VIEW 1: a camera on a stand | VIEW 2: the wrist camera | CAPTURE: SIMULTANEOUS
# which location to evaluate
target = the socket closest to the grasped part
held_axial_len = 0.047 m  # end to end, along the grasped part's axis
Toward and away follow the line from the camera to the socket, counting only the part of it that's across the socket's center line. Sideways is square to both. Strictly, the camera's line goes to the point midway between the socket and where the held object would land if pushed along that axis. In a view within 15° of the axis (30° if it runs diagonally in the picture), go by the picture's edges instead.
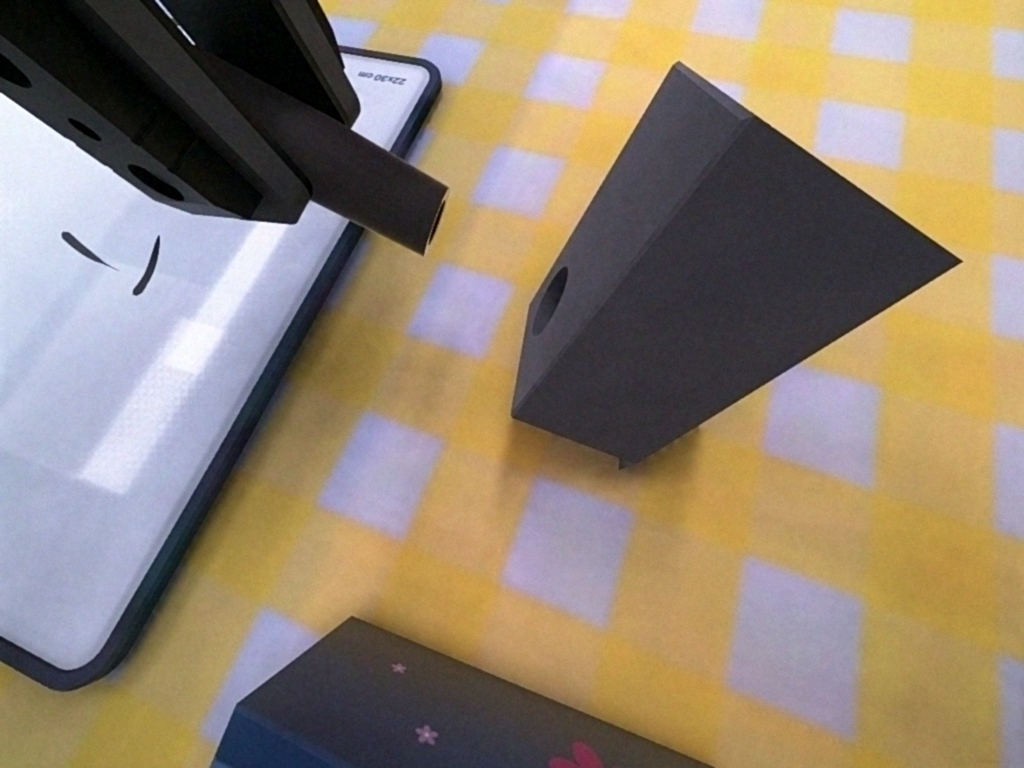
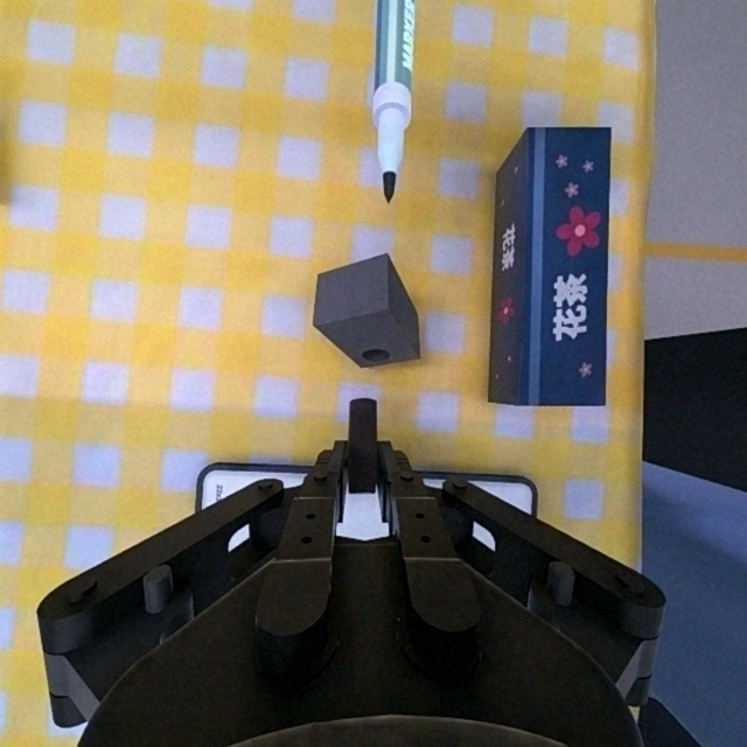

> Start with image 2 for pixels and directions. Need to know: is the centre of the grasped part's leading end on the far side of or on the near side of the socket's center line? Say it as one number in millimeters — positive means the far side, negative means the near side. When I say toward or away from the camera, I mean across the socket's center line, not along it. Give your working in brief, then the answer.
Image 2: leading end at (363, 402), socket at (376, 355)
Image 1: leading end at (438, 223), socket at (549, 301)
Let g be the gap along the axis, d the offset away from image 2's camera, and s the offset to the right in image 2
s ≈ -7.0 mm
In image 2 it looks 25.7 mm out along the axis: 0.9 g + 0.44 d + 0.01 s = 25.7
In image 1 it looks -5.0 mm across the axis (down is positive): 0.55 d + 0.83 s = -5.0
Solving: g = 27.9 mm, d = 1.5 mm
So: +1.5
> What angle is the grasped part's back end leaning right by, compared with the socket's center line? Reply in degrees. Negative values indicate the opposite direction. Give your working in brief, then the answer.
Leading end at (363, 402)
30 mm back along its center line: (362, 457)
If it were straight, that would be at (361, 458)
The difference has a component of 1.2 px right
At about 1.97 px/mm, that's 1.2 / 1.97 = 0.6 mm
Its back end leans asin(0.6 / 30) = 1° that way, so its leading end points left
So: +1
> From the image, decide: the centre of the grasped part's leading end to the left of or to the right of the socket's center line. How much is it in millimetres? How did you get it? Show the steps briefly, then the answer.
Leading end at (363, 402), socket at (376, 355)
Gap along the axis ≈ 27.9 mm
Pushed straight in, it lands at (364, 356)
Its miss has a component of 11.9 px left
Scale that way ≈ 1.71 px/mm
Offset = 11.9 / 1.71 = 7.0 mm
So: 7.0 mm left
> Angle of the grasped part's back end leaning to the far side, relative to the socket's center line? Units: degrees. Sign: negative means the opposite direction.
-5
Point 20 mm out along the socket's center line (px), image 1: (464, 261)
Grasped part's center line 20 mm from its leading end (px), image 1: (342, 171)
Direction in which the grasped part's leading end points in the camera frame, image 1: [0.88, 0.36, 0.31]
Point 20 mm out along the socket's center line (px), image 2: (375, 387)
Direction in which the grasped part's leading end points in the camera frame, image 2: [-0.01, -0.89, 0.46]
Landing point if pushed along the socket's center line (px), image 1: (554, 279)
